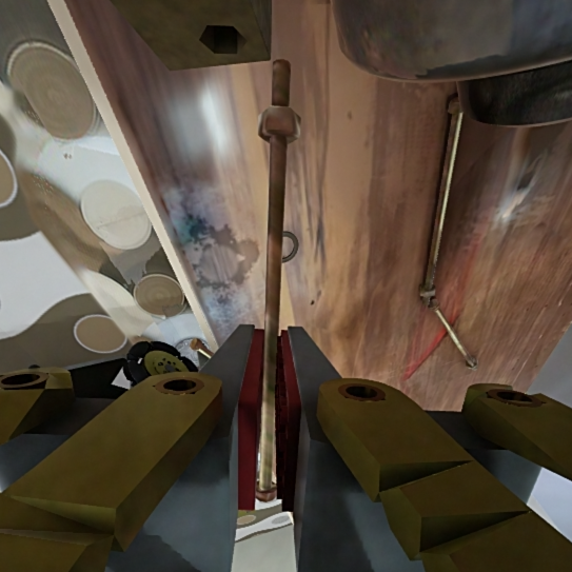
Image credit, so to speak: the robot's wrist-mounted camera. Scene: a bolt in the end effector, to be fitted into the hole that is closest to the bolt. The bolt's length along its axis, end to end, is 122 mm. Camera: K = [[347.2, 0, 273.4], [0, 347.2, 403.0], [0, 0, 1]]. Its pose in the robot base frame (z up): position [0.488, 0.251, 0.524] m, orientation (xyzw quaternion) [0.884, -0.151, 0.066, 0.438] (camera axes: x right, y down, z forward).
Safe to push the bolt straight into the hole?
No. Move the bolt 14.0 mm left and 1.7 mm farther from the camera. Then guide it straight in.

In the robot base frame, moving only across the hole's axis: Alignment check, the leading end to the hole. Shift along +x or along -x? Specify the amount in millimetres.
13.2 mm -x

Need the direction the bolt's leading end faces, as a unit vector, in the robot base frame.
[0.35, 0.79, -0.51]

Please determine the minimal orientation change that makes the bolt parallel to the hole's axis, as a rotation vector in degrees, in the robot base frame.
[0, 1, 1]

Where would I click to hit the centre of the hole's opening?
[223, 40]

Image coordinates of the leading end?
[281, 64]

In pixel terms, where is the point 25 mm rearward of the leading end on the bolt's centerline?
[277, 183]

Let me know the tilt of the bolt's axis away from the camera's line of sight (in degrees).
65

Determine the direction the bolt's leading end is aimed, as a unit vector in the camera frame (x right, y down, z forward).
[0.04, -0.95, -0.32]

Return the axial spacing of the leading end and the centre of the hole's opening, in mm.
4.7

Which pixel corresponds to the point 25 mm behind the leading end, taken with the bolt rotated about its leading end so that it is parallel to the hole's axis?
[278, 183]

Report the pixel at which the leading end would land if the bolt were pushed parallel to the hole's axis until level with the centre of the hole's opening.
[282, 39]
